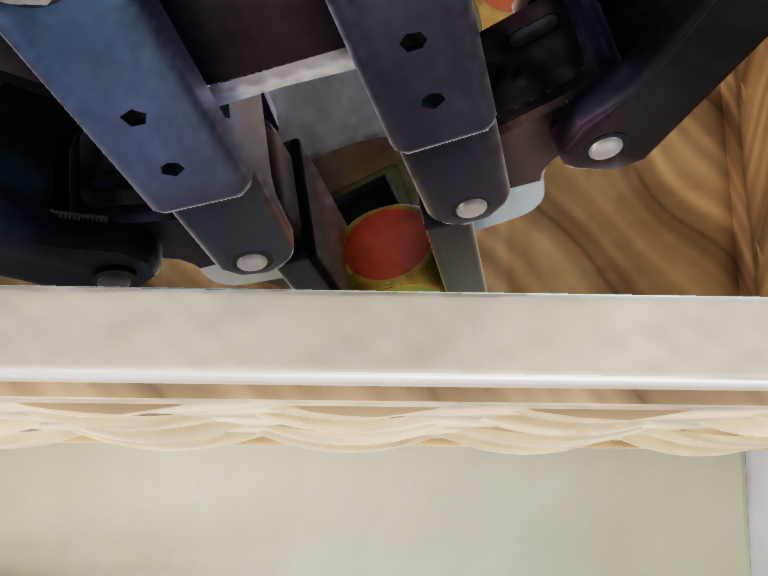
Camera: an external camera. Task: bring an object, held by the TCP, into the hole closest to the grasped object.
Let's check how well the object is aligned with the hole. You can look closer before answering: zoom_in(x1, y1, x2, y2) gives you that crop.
zoom_in(220, 90, 490, 360)
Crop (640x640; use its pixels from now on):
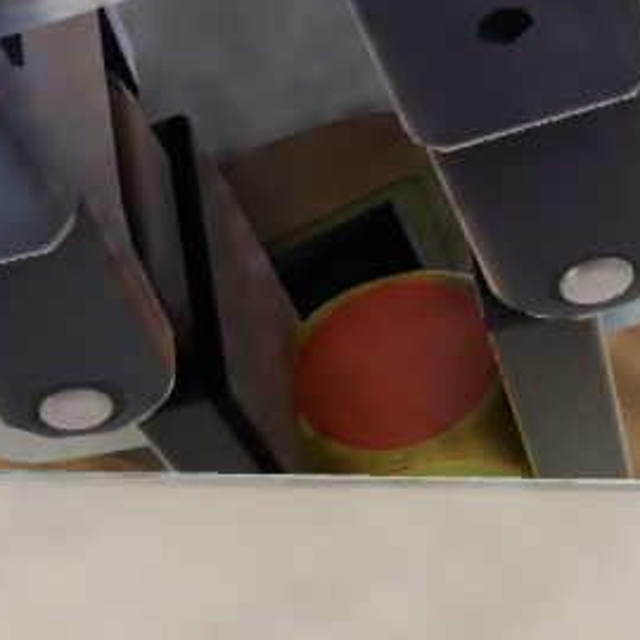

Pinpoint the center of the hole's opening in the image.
(317, 307)

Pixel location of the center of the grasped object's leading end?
(410, 346)

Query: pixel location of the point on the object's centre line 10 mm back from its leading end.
(425, 438)

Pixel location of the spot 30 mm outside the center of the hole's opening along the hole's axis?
(451, 598)

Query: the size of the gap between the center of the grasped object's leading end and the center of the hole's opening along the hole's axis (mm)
8.5

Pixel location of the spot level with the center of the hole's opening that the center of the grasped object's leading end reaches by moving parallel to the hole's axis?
(372, 269)

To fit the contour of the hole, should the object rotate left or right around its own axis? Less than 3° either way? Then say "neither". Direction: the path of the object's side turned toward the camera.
neither

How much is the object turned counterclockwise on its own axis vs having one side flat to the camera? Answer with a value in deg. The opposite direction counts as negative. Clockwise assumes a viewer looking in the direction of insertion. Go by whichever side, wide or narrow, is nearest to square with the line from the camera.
8

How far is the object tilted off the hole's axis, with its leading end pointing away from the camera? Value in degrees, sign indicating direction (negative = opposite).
12

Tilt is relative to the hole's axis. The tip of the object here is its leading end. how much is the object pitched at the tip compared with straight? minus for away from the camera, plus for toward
-12°

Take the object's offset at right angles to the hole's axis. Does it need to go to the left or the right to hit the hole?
left

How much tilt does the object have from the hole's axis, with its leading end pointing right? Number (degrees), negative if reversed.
13

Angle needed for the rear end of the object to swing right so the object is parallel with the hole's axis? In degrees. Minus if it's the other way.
13

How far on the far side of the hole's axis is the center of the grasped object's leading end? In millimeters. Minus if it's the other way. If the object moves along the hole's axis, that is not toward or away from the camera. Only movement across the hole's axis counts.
-1.8
